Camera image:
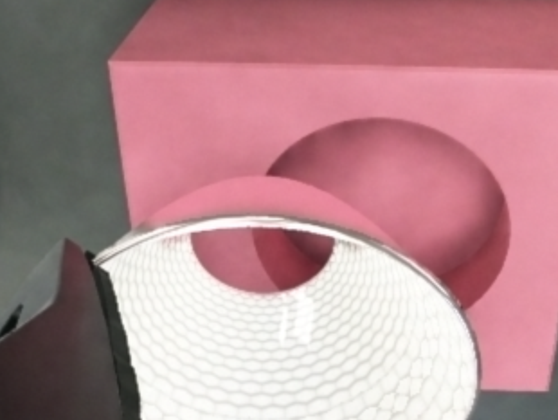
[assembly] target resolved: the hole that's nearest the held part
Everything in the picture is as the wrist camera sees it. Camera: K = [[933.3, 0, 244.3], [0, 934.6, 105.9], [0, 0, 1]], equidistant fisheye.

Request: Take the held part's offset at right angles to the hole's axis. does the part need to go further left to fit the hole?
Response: no
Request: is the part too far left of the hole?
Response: yes
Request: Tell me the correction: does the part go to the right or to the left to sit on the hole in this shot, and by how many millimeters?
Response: To the right, 23 millimeters
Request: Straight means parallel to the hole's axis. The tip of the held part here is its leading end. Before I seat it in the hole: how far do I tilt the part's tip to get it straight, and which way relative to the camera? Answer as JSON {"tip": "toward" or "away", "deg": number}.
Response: {"tip": "away", "deg": 3}
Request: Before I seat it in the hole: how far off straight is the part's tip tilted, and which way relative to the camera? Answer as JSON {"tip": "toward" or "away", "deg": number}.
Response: {"tip": "toward", "deg": 3}
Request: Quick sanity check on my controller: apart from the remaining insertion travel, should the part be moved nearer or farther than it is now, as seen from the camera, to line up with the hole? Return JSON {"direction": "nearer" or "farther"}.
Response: {"direction": "farther"}
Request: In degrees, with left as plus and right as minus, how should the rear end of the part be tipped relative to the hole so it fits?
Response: +9°
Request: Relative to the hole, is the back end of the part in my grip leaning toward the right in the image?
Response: Yes
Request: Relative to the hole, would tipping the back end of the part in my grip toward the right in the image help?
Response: No
